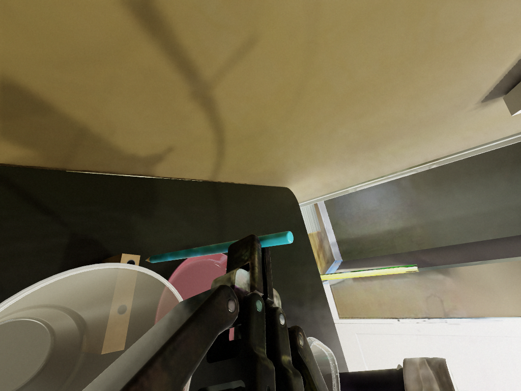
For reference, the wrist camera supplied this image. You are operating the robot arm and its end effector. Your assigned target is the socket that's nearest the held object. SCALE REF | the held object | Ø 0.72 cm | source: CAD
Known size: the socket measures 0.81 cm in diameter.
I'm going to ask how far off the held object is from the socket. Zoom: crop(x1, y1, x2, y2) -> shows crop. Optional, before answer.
crop(90, 200, 190, 300)
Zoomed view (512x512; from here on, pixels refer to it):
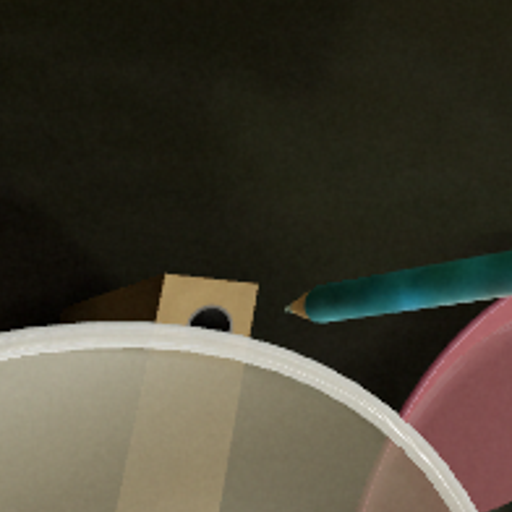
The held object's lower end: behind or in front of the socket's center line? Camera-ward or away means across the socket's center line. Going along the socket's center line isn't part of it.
Behind
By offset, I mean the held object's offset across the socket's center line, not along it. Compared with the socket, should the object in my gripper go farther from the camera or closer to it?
It should go closer to the camera.
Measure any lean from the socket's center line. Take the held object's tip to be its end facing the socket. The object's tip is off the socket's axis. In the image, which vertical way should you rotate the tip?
Down
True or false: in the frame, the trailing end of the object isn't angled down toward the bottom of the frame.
False
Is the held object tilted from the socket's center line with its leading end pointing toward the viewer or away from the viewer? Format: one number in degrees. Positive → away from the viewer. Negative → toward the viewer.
+4
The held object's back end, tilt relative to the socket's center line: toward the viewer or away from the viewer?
Toward
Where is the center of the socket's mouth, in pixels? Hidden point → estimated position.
(209, 327)
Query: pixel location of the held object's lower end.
(286, 309)
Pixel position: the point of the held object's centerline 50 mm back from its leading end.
(421, 287)
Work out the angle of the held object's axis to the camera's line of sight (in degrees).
25°
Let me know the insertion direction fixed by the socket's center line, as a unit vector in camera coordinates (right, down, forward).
[-0.81, 0.30, 0.50]
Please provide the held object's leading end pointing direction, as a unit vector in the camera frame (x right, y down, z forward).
[-0.78, 0.25, 0.57]
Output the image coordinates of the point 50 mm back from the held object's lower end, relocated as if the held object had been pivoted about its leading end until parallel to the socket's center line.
(437, 267)
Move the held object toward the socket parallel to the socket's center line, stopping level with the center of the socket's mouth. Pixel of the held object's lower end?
(236, 323)
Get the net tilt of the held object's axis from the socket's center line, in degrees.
5°
